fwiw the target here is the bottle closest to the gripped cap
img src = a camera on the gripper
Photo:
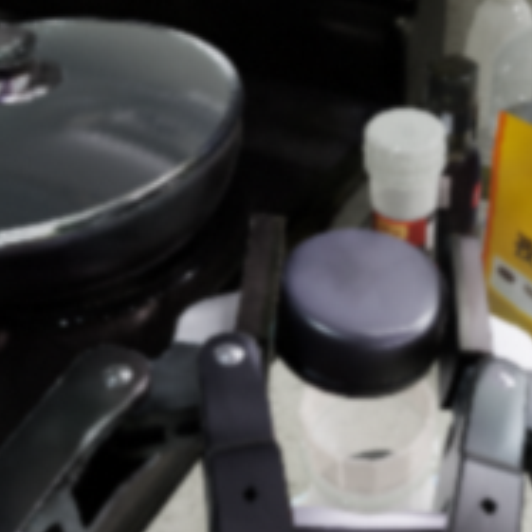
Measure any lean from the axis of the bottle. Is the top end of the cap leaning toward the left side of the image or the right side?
Right side
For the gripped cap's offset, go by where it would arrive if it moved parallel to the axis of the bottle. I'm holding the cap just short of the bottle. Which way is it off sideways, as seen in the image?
Left.
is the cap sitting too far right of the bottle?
no
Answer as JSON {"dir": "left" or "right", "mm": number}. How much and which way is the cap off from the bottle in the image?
{"dir": "left", "mm": 2.3}
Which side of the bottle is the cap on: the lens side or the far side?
the far side
